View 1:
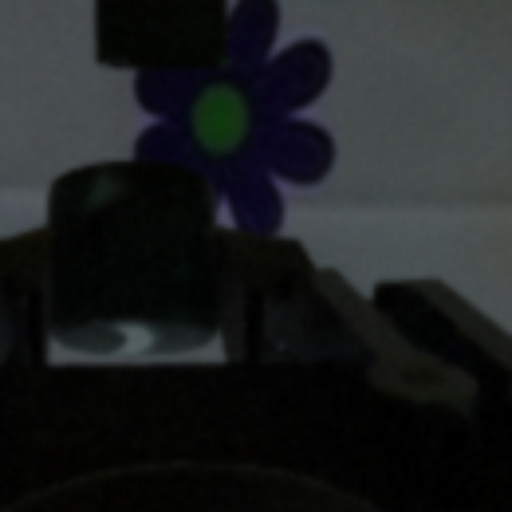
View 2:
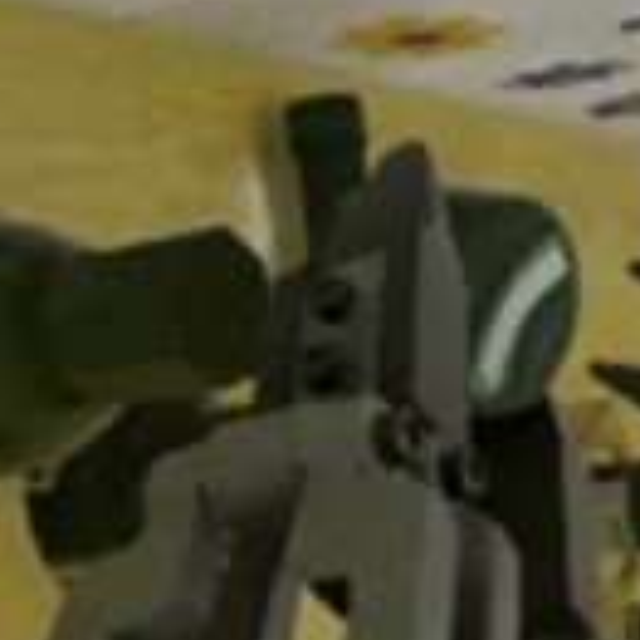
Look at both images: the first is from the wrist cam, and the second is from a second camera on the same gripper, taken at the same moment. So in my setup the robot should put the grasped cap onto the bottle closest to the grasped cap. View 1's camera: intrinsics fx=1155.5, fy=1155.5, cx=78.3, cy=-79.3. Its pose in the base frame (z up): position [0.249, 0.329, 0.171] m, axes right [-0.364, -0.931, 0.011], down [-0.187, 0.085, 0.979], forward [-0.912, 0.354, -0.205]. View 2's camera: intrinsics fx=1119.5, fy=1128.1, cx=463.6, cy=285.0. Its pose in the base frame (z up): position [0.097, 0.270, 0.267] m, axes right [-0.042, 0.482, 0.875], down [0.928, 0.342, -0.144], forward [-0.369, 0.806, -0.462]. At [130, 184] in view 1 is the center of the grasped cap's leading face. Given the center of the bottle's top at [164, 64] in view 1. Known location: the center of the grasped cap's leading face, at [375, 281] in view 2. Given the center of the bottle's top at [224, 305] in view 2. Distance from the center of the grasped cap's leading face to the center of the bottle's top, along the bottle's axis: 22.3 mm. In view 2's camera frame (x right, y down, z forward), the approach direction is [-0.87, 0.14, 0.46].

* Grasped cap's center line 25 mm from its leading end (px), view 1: [134, 318]
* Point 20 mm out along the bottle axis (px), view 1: [166, 171]
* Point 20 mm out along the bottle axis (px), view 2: [329, 286]
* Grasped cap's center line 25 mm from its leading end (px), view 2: [500, 303]
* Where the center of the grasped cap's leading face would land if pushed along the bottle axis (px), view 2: [261, 301]
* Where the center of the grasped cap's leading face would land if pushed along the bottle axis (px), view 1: [128, 67]
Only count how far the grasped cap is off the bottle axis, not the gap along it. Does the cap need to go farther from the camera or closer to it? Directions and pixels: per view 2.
Closer to the camera, by 9.2 mm.
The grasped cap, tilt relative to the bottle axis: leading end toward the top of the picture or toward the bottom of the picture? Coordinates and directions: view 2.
Up
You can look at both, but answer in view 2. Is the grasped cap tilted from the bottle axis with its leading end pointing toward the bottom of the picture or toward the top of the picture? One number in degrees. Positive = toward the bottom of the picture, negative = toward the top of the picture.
-14
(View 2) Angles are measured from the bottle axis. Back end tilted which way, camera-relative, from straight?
Toward the camera.
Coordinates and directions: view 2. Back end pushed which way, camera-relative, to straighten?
Away from the camera.
